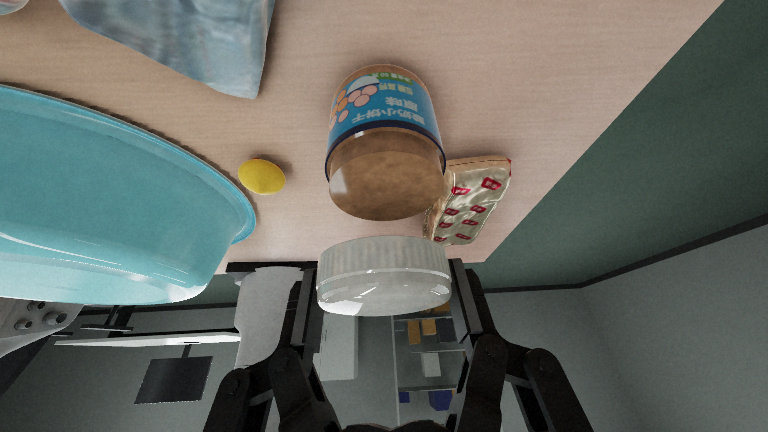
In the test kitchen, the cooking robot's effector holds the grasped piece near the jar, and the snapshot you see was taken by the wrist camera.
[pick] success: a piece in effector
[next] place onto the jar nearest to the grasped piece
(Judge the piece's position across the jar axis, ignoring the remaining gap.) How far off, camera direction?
22 mm too far from the camera.

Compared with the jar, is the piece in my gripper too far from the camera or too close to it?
It's too far from the camera.

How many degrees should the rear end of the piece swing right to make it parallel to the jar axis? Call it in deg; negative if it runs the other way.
-1
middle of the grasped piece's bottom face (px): (382, 261)
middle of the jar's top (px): (386, 193)
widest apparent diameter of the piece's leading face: 128 px
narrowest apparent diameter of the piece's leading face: 43 px
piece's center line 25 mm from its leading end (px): (385, 308)
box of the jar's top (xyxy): [328, 150, 444, 221]
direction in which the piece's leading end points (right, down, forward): [-0.06, -0.87, 0.49]
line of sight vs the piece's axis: 71 degrees
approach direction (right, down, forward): [-0.05, -0.86, 0.51]
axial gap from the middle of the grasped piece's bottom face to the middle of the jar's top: 31 mm
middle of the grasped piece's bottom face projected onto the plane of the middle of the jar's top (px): (380, 214)
